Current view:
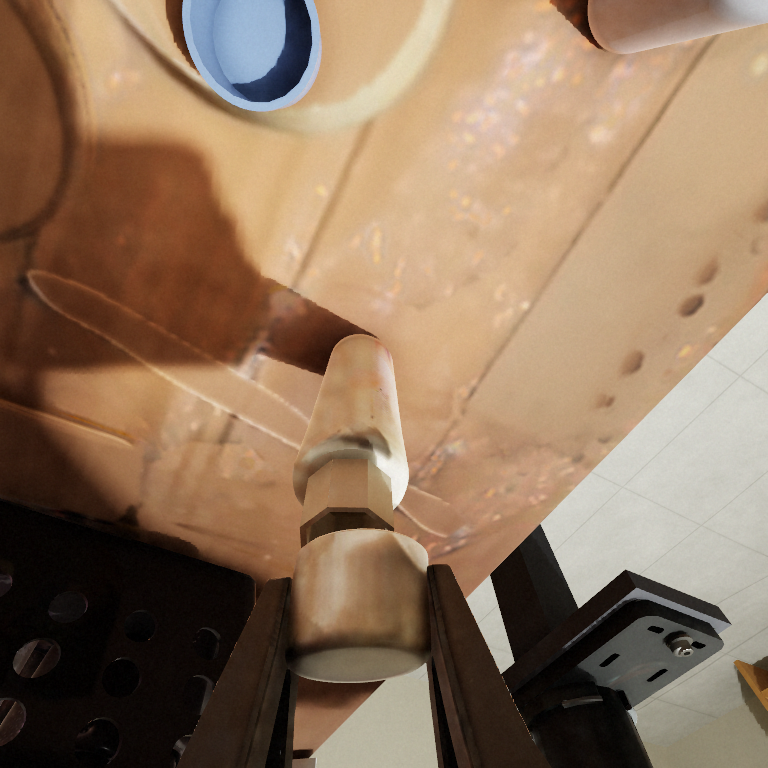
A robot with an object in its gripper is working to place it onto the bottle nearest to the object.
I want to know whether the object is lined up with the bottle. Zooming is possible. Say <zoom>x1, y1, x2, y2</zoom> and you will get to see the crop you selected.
<zoom>230, 440, 520, 730</zoom>
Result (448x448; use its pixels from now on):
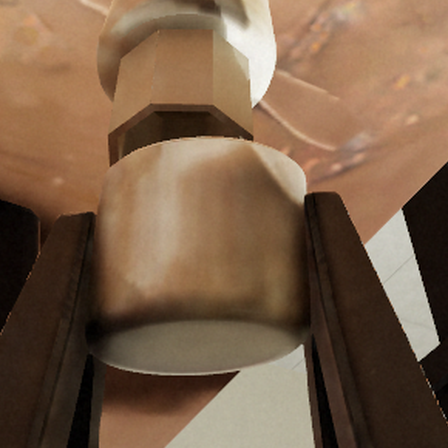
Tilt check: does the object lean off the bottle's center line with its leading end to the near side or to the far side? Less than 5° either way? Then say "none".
Near side
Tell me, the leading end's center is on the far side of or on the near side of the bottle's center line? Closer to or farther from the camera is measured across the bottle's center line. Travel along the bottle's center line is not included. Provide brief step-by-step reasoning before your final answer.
Leading end at [204, 179], bottle at [180, 156]
Gap along the axis ≈ 6.3 mm
Pushed straight on, it lands at [204, 143]
Its miss has a component of 12.8 px to the near side
Scale that way ≈ 4.81 px/mm
Offset = 12.8 / 4.81 = 2.7 mm
=> Near side
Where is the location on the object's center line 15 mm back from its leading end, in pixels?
[200, 301]
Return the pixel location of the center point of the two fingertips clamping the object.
[200, 222]
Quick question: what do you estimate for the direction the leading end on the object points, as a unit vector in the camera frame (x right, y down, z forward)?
[-0.01, -0.71, 0.71]
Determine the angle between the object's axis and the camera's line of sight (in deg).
67
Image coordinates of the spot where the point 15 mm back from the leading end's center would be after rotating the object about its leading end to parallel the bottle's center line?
[202, 285]
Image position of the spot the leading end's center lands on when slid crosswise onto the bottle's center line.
[178, 192]
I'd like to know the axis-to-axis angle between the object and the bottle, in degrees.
16
